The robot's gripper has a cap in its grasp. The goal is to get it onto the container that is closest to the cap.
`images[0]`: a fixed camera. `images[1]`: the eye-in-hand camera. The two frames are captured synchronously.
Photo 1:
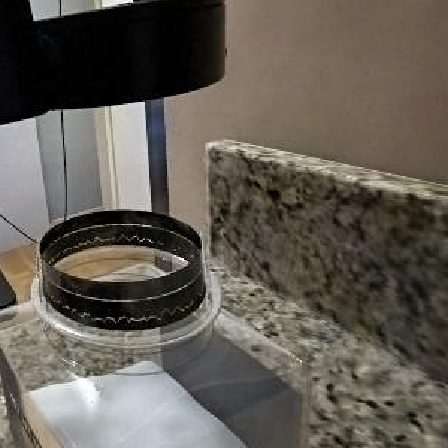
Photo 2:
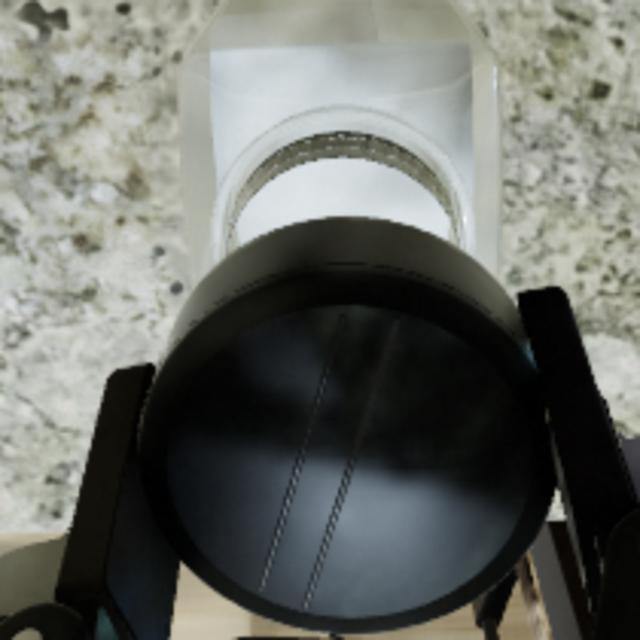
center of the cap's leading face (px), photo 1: (106, 87)
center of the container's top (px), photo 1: (115, 240)
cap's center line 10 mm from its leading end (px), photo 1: (103, 48)
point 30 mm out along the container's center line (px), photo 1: (107, 146)
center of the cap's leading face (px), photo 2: (349, 386)
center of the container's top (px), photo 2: (343, 269)
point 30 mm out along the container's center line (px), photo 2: (344, 347)
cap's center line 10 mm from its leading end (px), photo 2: (348, 426)
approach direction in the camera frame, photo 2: [0.00, -0.29, 0.96]
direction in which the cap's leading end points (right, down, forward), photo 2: [0.02, -0.29, 0.96]
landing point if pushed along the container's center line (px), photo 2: (346, 253)
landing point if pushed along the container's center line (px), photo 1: (120, 245)
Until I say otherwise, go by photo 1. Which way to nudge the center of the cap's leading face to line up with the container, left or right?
left
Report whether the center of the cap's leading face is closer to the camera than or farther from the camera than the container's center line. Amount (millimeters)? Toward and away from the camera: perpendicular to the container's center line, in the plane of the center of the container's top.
3.3 mm closer
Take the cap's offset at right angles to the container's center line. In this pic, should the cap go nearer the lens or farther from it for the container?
Farther
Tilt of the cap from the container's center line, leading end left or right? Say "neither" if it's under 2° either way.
neither
